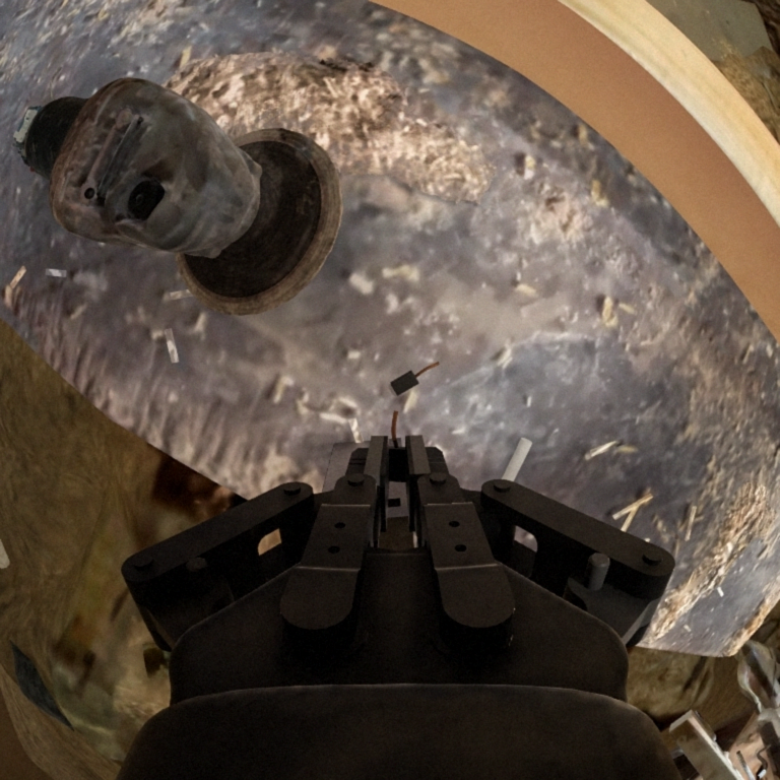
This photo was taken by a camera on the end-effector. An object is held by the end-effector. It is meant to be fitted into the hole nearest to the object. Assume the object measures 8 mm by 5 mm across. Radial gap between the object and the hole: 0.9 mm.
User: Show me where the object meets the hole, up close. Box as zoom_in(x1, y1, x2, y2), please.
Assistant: zoom_in(320, 410, 470, 560)
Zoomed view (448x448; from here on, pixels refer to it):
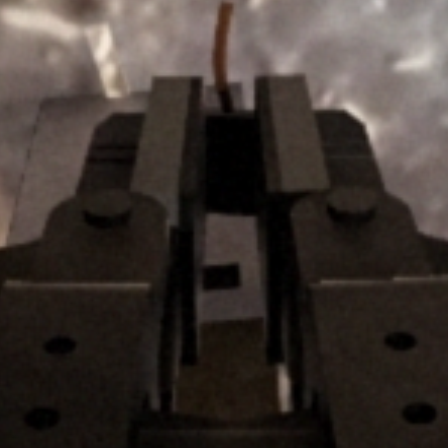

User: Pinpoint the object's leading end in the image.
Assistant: (230,210)

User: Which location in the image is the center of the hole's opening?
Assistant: (205,278)

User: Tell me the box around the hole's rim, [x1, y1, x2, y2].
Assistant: [171, 262, 241, 294]

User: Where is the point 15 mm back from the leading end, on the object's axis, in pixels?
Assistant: (228,104)

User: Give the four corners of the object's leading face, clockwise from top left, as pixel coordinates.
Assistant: (206,203), (261,206), (255,217), (197,214)

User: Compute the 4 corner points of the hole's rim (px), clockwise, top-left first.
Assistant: (171,268), (239,262), (241,288), (171,294)

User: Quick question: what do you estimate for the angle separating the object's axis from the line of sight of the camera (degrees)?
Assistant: 72°

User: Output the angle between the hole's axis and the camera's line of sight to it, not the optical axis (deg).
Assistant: 58°

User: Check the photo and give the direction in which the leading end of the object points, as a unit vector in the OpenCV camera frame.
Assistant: [0.02, 1.00, 0.09]

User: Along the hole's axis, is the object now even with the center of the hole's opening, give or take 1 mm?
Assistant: no

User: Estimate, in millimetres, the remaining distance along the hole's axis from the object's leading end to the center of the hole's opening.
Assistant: 10.8 mm

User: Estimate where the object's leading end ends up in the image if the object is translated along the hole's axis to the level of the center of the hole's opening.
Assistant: (235,276)

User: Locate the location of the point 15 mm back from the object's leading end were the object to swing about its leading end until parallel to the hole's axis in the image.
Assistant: (221,111)

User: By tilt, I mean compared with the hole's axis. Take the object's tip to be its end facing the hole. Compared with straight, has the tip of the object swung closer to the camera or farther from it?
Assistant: closer

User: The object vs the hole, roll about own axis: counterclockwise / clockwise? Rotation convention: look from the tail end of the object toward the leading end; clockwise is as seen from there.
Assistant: clockwise

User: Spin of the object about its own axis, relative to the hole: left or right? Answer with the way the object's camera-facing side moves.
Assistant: left

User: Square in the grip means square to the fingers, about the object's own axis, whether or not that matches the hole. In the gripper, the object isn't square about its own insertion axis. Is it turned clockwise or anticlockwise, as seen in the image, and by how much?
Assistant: clockwise, 12°

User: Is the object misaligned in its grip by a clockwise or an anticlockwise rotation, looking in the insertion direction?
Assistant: Clockwise

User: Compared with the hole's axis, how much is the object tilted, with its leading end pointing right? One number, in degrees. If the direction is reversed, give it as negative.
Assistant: -4

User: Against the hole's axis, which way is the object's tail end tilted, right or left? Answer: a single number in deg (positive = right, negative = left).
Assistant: 4

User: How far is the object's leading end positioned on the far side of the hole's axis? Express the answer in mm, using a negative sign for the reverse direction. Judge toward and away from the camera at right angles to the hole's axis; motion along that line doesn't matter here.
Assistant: -0.2

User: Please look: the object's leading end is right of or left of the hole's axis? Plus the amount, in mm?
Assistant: right, 4.3 mm

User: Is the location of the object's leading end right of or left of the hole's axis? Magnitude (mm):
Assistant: right, 4.3 mm
